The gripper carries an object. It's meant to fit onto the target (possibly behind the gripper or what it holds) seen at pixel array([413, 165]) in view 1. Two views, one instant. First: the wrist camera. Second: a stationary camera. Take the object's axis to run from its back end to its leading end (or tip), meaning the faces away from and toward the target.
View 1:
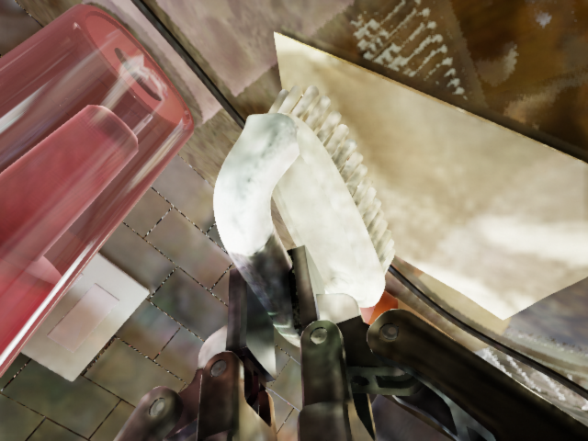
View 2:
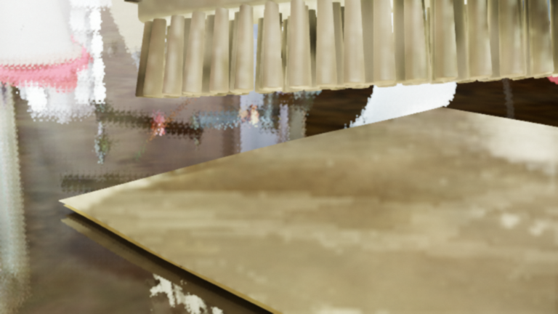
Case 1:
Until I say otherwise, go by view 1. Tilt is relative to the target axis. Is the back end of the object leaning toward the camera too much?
Yes
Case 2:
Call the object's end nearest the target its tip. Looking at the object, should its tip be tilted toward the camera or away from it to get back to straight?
toward
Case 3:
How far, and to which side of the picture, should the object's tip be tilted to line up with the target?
4° to the right
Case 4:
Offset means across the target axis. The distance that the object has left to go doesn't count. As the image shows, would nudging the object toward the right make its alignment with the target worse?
No
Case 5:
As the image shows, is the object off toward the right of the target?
No
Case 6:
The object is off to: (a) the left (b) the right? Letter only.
a
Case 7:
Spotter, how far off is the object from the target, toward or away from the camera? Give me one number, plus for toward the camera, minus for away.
-9.2 mm
